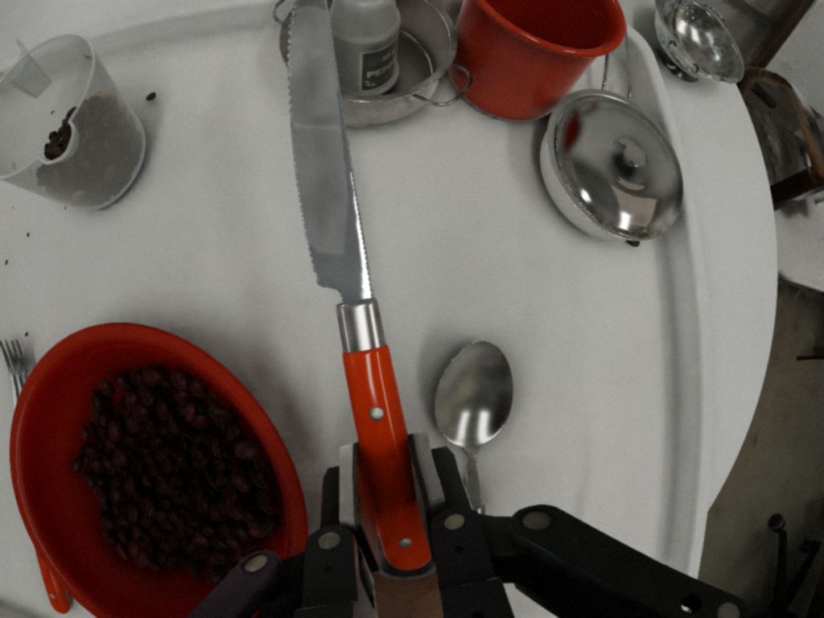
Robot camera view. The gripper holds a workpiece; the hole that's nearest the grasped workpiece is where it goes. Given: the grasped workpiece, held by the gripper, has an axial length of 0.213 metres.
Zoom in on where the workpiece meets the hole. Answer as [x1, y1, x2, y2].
[310, 368, 560, 618]
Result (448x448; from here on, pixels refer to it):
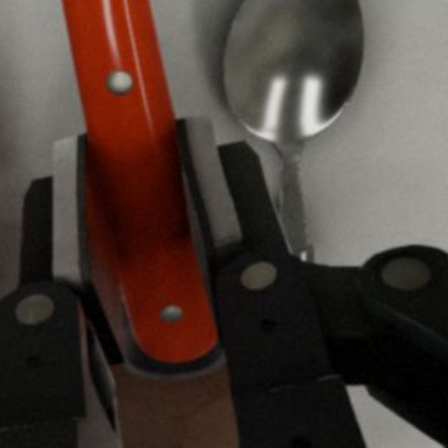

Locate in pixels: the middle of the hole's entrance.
(172, 345)

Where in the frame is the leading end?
(183, 354)

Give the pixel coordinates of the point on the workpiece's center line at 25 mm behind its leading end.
(162, 264)

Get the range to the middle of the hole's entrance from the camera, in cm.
18.3 cm

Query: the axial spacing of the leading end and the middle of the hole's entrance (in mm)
11.6

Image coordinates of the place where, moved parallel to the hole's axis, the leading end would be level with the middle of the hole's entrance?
(182, 381)

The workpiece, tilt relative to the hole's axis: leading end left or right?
Right

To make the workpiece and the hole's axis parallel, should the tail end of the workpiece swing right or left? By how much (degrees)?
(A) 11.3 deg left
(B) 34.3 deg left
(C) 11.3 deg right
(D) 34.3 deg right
C

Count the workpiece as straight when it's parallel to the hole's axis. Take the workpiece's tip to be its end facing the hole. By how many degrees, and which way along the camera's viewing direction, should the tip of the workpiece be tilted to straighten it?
12.9° away from the camera

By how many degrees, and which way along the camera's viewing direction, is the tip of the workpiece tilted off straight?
12.9° toward the camera

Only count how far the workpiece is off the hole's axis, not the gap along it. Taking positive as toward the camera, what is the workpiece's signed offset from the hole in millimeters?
+10.3 mm

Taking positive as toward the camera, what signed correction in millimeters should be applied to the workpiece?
-10.3 mm

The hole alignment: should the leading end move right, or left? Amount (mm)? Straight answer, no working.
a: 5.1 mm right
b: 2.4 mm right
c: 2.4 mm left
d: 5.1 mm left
c

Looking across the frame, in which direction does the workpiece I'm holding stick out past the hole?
To the right.
